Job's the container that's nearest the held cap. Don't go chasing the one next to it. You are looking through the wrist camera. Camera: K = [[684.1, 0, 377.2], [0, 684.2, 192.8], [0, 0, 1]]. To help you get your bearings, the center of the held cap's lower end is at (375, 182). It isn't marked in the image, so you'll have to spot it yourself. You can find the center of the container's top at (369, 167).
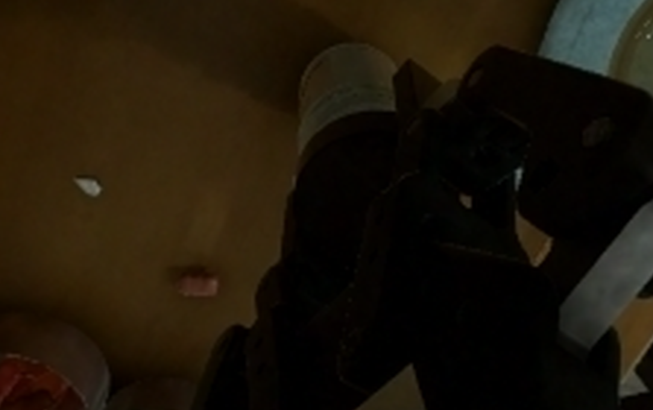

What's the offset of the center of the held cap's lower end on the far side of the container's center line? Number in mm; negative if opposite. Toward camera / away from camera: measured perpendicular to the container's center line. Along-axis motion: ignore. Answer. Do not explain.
-0.5
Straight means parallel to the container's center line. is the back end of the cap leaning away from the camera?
yes
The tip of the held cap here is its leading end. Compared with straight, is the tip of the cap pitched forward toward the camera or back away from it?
The tip is pitched forward toward the camera.
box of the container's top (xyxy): [304, 104, 433, 226]
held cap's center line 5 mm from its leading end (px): (376, 192)
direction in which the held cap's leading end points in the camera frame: [-0.04, -0.54, 0.84]
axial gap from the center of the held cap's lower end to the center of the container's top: 13.6 mm
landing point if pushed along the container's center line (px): (371, 165)
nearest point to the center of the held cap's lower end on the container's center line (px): (373, 184)
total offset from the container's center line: 0.8 mm
